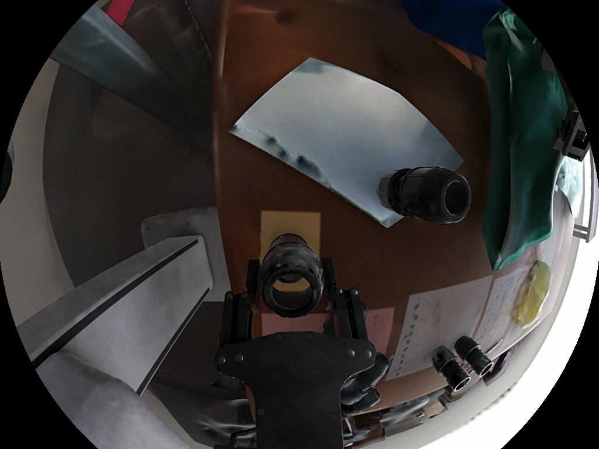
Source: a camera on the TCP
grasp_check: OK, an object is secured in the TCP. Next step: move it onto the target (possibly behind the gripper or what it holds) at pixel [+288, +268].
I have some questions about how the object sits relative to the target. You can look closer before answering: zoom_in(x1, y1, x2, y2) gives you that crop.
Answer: zoom_in(240, 220, 360, 340)
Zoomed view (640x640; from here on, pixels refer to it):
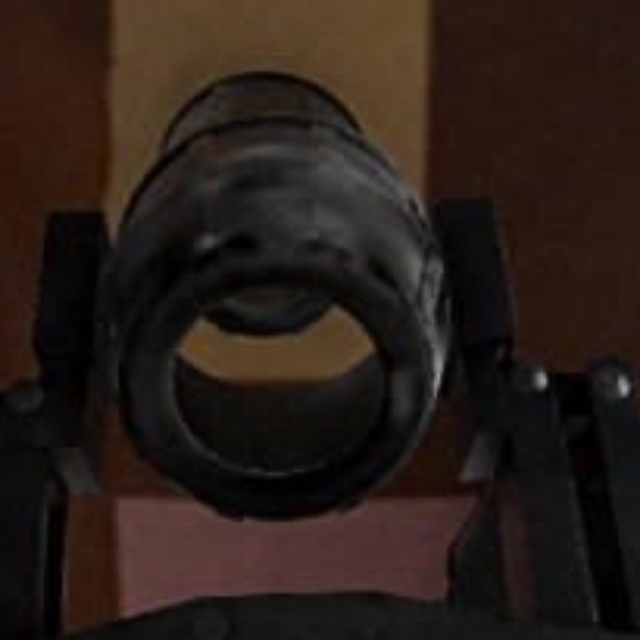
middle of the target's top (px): (261, 256)
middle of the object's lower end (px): (274, 267)
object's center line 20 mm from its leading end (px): (275, 312)
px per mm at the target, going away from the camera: 5.1
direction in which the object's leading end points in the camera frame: [-0.04, -0.08, 1.00]
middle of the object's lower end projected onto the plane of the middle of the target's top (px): (274, 193)
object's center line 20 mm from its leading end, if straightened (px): (274, 327)
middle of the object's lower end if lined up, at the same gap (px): (259, 339)
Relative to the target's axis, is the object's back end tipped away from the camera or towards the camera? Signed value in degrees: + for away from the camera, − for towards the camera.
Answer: -6
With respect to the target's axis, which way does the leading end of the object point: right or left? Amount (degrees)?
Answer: 0°
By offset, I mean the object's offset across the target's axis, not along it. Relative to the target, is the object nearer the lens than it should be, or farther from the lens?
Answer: Nearer
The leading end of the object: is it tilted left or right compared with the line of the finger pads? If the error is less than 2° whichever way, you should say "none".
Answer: none
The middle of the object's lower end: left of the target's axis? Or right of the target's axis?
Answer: right
